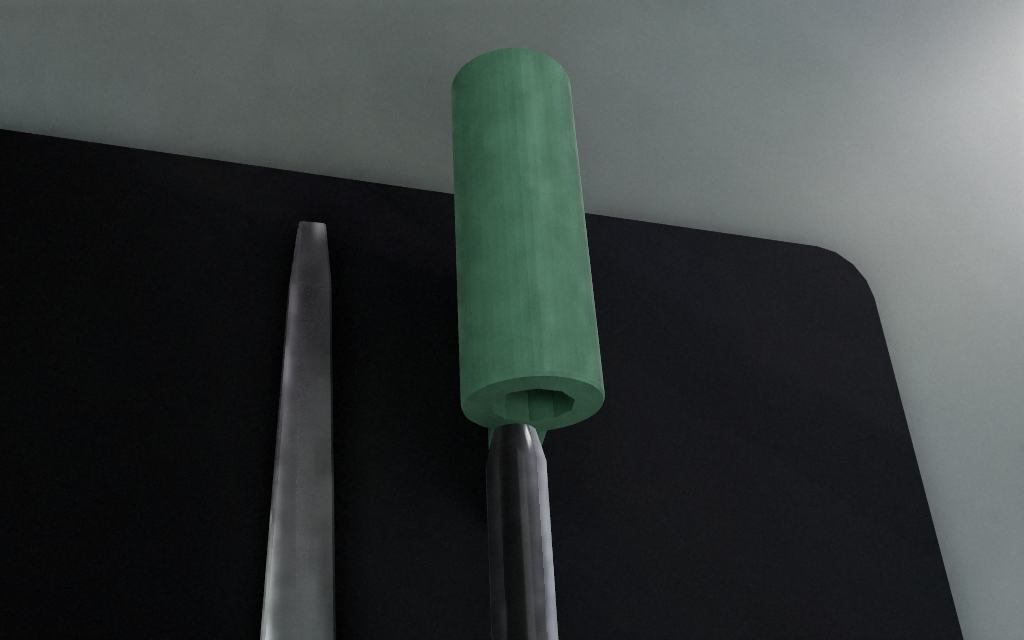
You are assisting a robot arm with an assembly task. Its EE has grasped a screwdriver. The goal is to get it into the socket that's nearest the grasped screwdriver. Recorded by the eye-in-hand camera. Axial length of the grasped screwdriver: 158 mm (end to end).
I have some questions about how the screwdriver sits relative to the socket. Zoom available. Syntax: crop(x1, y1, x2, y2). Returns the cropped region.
crop(360, 350, 640, 630)
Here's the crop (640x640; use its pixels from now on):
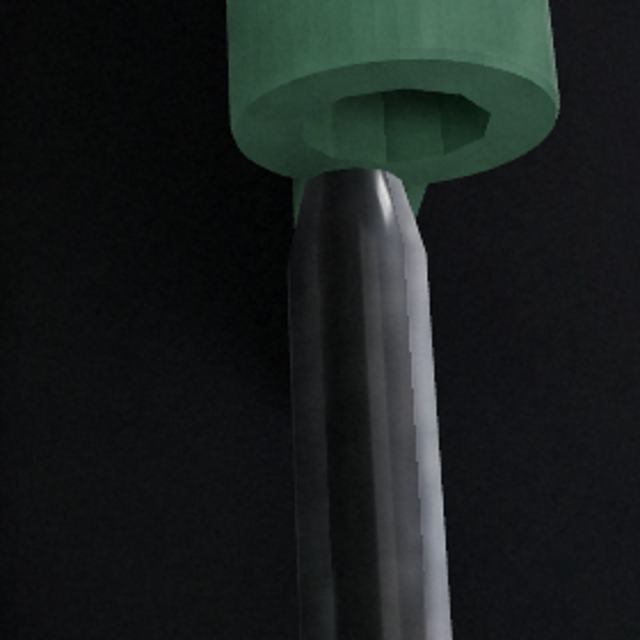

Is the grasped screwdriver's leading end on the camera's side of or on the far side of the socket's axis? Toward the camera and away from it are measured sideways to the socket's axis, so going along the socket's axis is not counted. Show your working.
Leading end at [352, 186], socket at [395, 127]
Gap along the axis ≈ 4.4 mm
Pushed straight in, it lands at [348, 117]
Its miss has a component of 12.6 px towards the camera
Scale that way ≈ 6.41 px/mm
Offset = 12.6 / 6.41 = 2.0 mm
Answer: camera's side

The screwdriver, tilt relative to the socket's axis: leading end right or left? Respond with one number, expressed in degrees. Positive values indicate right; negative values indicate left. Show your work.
Leading end at [352, 186]
10 mm back along its center line: [360, 348]
If it were straight, that would be at [361, 348]
The difference has a component of 1.4 px left
At about 17.35 px/mm, that's 1.4 / 17.35 = 0.1 mm
Its back end leans asin(0.1 / 10) = 1° that way, so its leading end points right
Answer: 1
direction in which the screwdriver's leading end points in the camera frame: [-0.05, -0.88, 0.47]
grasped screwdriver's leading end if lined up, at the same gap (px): [400, 195]
